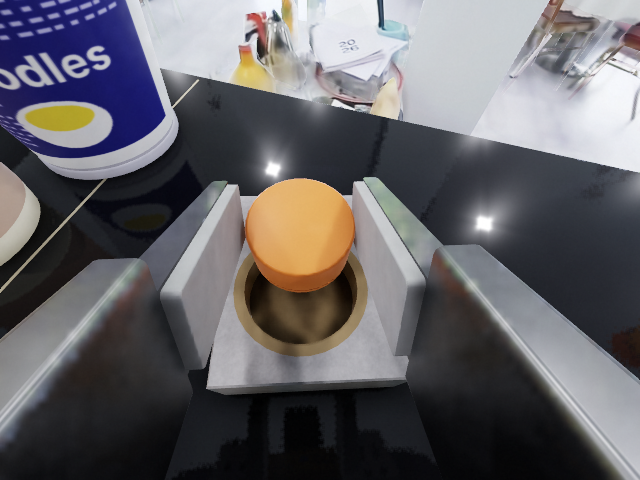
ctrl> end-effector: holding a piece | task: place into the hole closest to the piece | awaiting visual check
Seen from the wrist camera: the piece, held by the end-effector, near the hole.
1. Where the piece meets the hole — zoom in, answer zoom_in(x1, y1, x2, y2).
zoom_in(170, 150, 430, 410)
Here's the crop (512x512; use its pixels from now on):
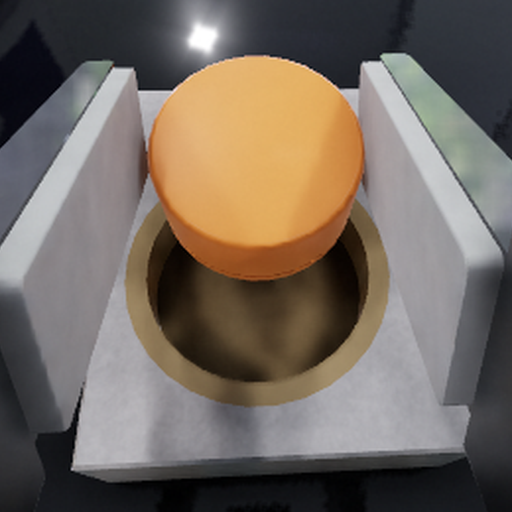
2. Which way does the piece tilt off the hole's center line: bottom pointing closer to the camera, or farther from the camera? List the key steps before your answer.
If it were straight, the piece would be seen about 31° from end-on
It's seen about 22° from end-on
Its top leans 31 - 22 = 9° closer to the camera, so its bottom points farther from the camera
=> farther
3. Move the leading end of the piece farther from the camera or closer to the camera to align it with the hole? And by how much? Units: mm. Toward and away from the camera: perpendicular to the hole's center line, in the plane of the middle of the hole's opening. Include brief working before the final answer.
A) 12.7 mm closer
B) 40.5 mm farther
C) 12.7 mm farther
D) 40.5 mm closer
Bottom at (258, 189), hole at (259, 267)
Gap along the axis ≈ 4.6 mm
Pushed straight in, it lands at (259, 202)
Its miss has a component of 65.4 px farther from the camera
Scale that way ≈ 5.16 px/mm
Offset = 65.4 / 5.16 = 12.7 mm
=> A
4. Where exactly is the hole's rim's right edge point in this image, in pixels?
(368, 265)
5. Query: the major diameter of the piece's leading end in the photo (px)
186 px
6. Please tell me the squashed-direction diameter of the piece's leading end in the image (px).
172 px
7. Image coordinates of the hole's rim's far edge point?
(257, 173)
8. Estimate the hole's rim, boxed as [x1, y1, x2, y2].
[146, 174, 368, 381]
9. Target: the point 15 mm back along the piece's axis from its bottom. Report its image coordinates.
(257, 151)
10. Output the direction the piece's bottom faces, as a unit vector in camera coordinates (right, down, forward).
[-0.05, 0.40, 0.92]
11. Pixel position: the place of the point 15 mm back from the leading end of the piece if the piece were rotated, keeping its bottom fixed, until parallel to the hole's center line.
(258, 138)
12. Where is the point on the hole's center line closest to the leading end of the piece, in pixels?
(258, 256)
